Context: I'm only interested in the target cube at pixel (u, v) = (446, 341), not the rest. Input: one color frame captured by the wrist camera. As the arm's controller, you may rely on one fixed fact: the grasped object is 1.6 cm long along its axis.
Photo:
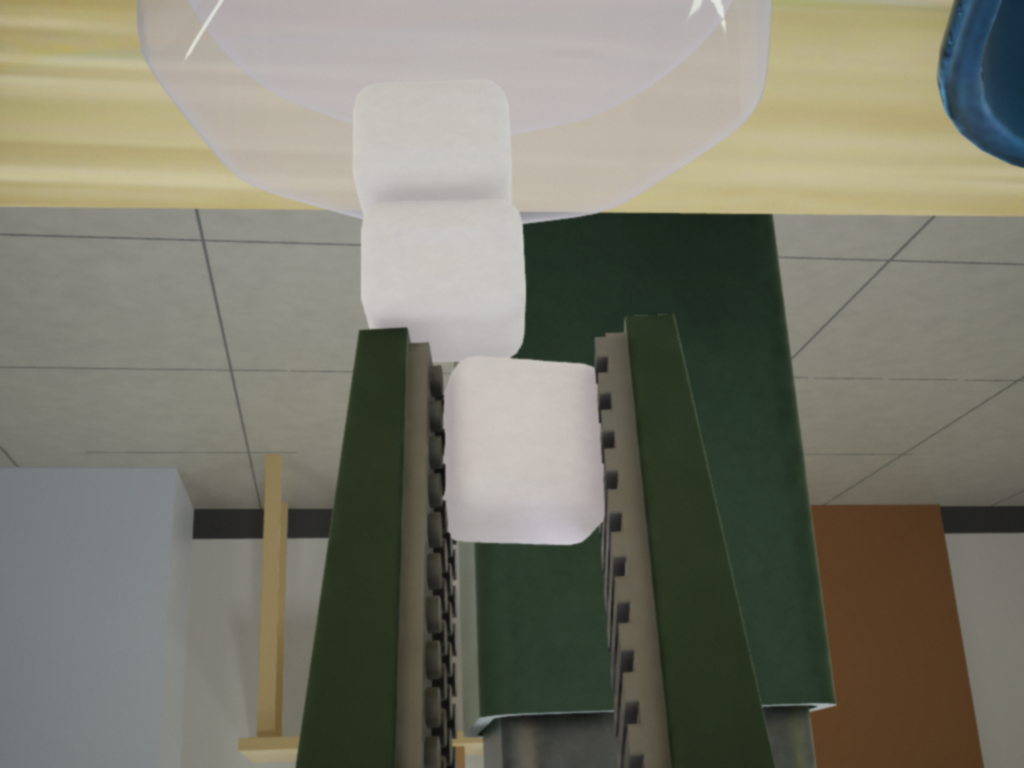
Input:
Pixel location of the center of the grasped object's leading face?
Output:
(521, 379)

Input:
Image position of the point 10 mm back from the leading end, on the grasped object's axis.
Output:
(524, 469)

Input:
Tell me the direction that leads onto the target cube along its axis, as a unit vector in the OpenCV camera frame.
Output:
[-0.04, -0.94, 0.34]

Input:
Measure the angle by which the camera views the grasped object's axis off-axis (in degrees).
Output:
63

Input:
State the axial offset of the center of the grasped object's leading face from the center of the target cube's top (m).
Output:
0.0034

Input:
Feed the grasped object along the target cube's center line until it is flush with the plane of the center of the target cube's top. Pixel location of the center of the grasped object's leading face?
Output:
(519, 348)

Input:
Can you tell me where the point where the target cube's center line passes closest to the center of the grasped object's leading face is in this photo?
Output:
(447, 372)

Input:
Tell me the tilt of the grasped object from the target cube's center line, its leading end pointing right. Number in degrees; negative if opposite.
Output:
0

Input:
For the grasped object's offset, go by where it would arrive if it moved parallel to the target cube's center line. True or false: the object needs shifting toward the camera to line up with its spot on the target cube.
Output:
True

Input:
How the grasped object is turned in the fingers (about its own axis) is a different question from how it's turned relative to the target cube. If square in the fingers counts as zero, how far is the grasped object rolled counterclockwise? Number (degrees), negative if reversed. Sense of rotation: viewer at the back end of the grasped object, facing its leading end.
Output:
-14

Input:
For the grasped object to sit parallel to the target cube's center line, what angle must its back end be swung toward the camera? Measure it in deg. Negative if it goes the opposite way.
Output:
-7

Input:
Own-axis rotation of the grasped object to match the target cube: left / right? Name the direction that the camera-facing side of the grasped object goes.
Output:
Left

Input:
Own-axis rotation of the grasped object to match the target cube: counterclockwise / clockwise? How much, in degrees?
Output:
11° counterclockwise
